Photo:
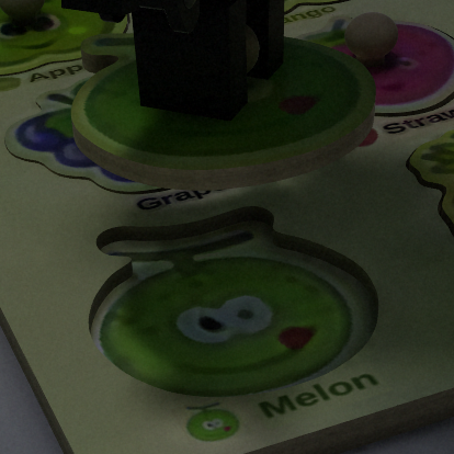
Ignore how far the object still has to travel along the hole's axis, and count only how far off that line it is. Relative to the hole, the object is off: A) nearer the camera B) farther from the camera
B

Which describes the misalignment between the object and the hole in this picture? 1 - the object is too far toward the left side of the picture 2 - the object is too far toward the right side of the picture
1

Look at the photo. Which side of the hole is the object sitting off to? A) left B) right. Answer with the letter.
A
